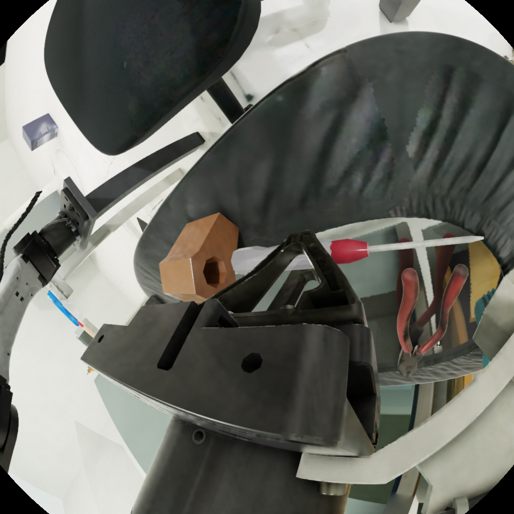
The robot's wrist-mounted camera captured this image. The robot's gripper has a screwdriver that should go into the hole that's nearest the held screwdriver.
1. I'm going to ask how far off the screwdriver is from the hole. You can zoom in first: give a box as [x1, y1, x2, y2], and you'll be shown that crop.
[180, 190, 330, 340]
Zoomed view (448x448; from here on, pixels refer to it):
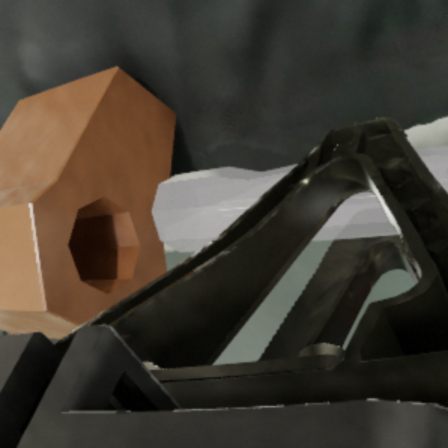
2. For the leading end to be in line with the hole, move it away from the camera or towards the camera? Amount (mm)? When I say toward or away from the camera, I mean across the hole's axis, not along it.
1 mm away
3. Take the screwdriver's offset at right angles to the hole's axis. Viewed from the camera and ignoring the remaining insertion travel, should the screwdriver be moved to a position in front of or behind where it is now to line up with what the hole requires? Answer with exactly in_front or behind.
behind
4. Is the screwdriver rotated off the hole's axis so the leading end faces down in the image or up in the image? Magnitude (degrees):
1.2 degrees up
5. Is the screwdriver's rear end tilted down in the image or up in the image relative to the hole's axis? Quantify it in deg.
1.2 degrees down
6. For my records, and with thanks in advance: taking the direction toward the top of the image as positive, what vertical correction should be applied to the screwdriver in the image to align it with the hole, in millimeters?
-6 mm
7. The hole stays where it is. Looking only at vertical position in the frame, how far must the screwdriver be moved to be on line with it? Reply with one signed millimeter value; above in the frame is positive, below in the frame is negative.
-6 mm
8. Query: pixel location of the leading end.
[171, 213]
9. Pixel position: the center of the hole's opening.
[105, 245]
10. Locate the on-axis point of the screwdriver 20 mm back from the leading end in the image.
[246, 206]
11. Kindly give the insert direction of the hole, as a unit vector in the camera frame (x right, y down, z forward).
[-0.80, 0.10, 0.60]
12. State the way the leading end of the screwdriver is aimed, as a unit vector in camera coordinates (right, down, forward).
[-0.80, 0.08, 0.59]
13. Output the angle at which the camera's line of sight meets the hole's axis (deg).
42.7
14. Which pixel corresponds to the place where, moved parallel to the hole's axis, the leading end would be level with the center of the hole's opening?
[101, 222]
